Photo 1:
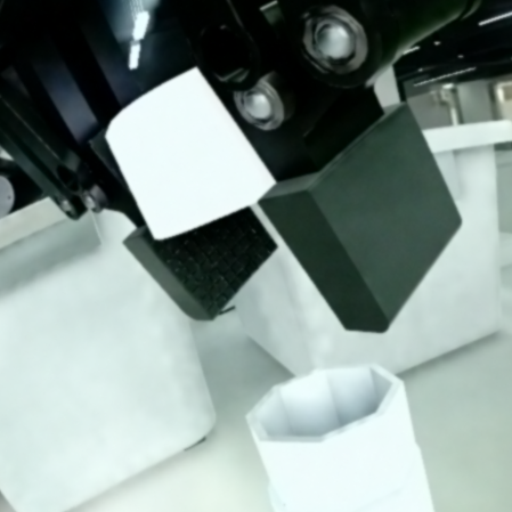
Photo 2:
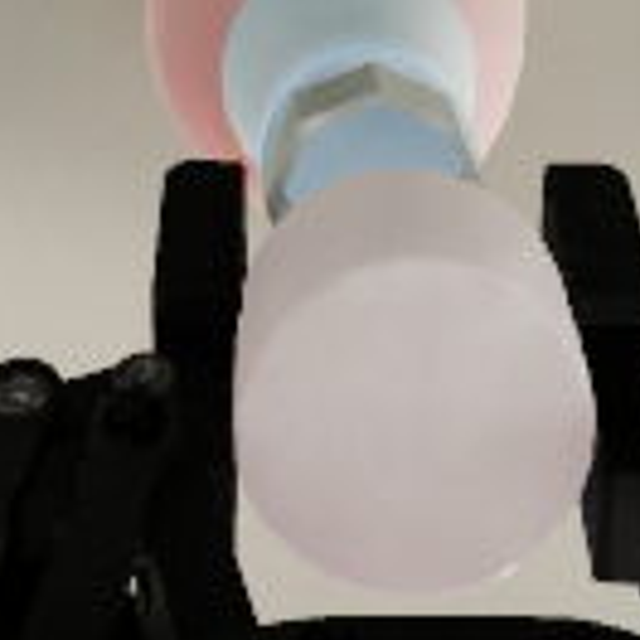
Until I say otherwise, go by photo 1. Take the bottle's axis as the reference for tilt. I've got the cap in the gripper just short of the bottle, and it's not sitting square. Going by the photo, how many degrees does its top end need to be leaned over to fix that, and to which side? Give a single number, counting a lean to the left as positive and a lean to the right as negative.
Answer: -7.5°

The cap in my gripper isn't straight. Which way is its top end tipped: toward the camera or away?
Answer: Toward the camera.

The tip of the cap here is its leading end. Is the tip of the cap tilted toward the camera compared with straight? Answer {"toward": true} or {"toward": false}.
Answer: {"toward": false}
